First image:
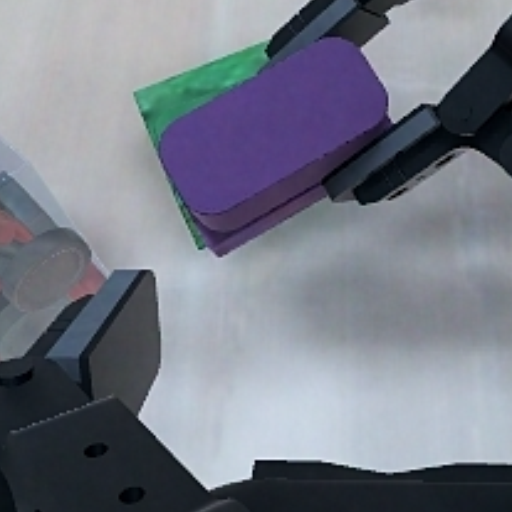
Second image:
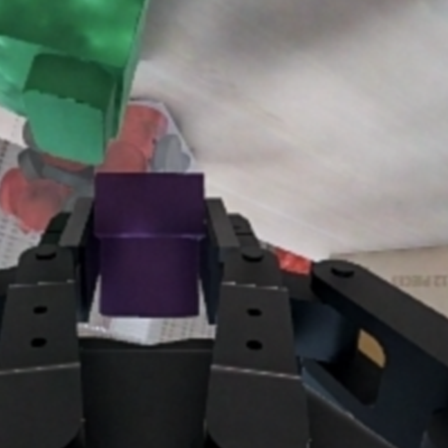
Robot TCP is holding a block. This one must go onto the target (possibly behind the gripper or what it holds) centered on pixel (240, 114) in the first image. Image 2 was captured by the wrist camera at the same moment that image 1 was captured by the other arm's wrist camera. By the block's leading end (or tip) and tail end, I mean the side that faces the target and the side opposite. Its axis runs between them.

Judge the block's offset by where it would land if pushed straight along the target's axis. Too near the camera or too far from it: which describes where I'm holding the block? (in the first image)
Too near the camera.
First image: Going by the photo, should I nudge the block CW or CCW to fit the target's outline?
Nudge it 5.1° CW.
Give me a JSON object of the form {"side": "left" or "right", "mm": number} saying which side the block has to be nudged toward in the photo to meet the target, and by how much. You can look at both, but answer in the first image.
{"side": "left", "mm": 10.7}
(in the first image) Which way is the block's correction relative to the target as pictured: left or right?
Left
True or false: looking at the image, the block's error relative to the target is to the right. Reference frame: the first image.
True
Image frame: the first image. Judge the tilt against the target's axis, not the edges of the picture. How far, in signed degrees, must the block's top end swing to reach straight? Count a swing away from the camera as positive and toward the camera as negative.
+14.2°
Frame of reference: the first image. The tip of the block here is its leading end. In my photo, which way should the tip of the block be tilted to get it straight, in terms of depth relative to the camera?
Toward the camera
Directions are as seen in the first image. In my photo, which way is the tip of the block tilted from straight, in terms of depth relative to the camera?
Away from the camera
